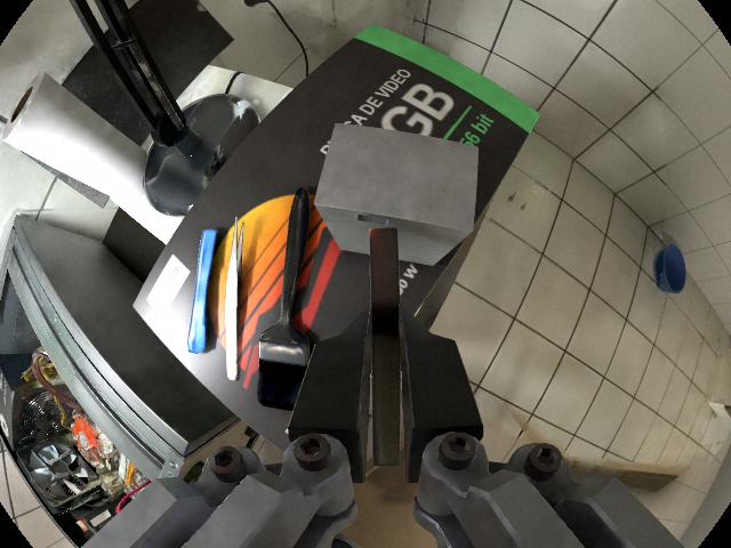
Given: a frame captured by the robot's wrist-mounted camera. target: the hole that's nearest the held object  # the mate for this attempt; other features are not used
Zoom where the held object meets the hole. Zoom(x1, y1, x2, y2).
zoom(290, 180, 460, 350)
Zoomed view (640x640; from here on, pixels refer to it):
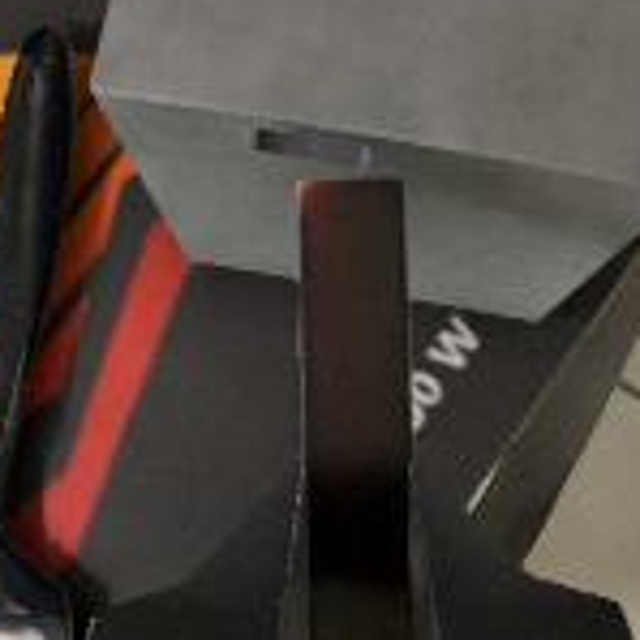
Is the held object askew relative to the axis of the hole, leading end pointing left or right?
Left
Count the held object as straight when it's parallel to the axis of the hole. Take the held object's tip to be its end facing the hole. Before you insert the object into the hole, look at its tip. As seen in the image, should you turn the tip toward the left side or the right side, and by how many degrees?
The right side, 11 degrees
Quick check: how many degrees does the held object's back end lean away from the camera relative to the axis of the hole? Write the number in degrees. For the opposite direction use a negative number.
0
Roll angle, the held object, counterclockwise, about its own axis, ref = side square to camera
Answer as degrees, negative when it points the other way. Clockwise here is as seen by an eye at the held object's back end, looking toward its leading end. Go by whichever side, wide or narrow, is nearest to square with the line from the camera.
-1
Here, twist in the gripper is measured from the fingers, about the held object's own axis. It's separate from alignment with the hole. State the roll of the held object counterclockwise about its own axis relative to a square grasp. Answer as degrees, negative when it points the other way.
-1
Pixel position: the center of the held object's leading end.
(350, 184)
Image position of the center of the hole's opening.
(308, 148)
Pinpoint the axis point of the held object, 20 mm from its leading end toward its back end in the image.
(356, 391)
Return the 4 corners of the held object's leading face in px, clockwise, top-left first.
(296, 177), (405, 174), (402, 192), (299, 194)
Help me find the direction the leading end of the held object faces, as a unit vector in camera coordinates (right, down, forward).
[-0.01, -0.99, 0.13]
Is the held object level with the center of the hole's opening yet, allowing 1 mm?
No
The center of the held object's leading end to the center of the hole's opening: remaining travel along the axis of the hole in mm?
4 mm
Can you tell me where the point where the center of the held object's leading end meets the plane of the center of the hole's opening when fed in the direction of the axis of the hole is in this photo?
(357, 148)
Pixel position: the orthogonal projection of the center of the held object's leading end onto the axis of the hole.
(301, 184)
